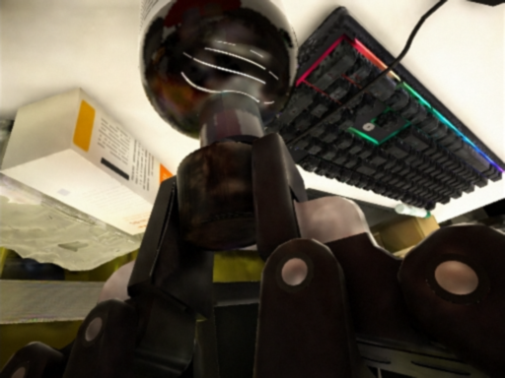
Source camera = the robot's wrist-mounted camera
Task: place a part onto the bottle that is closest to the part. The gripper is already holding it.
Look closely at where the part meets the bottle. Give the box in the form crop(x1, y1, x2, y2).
crop(110, 60, 290, 240)
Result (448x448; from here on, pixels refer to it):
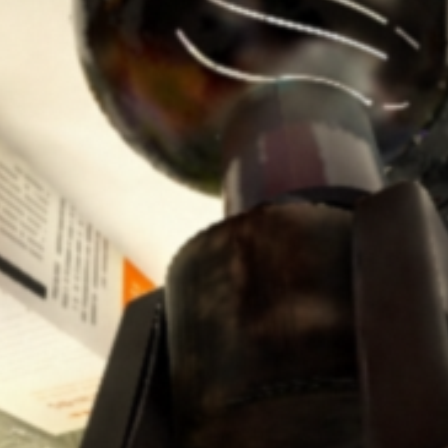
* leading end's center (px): (282, 275)
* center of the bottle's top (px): (314, 243)
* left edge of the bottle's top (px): (225, 256)
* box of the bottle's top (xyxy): [225, 185, 401, 290]
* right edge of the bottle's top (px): (401, 230)
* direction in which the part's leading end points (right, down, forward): [-0.17, -0.86, 0.48]
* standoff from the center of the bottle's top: 5.9 mm
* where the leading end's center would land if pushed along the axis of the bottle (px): (276, 235)
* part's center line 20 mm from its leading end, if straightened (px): (305, 435)

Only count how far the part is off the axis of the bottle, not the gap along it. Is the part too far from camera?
No

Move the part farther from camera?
Yes

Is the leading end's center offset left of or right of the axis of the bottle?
left

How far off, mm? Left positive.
4.5 mm
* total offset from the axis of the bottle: 5.3 mm
